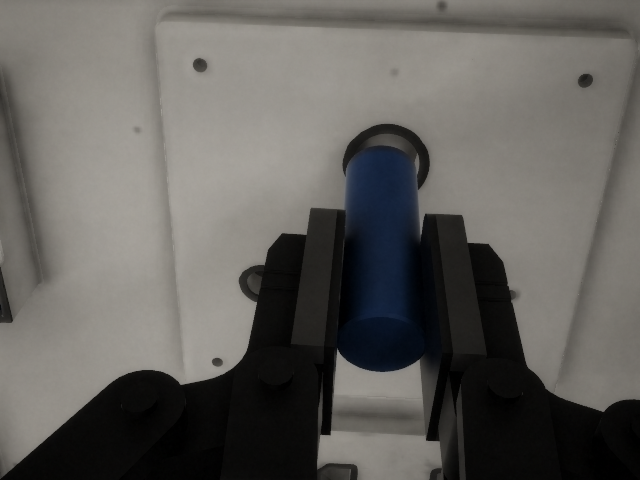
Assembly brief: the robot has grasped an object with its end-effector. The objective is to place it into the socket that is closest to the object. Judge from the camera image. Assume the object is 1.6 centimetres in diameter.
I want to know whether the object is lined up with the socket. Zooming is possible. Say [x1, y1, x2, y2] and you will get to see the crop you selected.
[230, 20, 590, 380]
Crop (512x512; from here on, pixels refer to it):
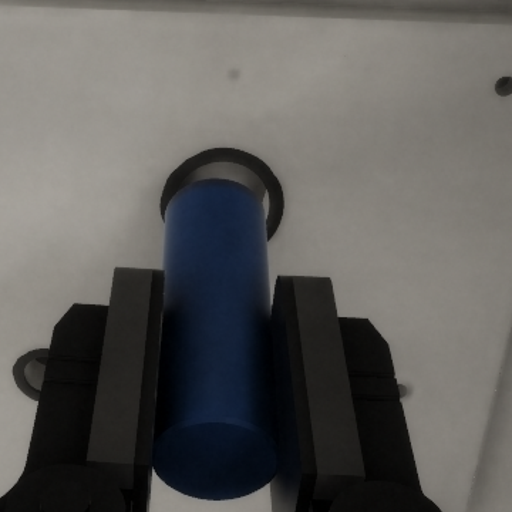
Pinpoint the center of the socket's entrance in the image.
[221, 206]
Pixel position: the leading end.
[214, 217]
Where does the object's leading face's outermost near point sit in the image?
[211, 176]
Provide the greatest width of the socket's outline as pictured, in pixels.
95
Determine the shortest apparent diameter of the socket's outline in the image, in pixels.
86
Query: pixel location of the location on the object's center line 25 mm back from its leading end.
[214, 324]
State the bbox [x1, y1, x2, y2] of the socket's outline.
[174, 161, 269, 249]
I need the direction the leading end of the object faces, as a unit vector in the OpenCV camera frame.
[0.06, -0.67, 0.74]
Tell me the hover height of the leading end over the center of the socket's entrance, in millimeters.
17.3
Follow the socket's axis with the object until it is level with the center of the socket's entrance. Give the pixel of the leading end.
[212, 175]
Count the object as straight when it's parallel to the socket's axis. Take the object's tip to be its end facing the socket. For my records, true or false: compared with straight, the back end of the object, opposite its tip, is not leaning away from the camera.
False
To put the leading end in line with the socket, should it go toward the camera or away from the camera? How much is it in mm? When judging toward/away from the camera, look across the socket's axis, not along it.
5.8 mm away
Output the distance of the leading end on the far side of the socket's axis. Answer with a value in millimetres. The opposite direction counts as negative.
-5.8
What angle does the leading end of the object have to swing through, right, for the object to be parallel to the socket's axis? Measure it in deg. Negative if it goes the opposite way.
-2
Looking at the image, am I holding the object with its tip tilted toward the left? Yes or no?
No
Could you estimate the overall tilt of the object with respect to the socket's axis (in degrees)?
12
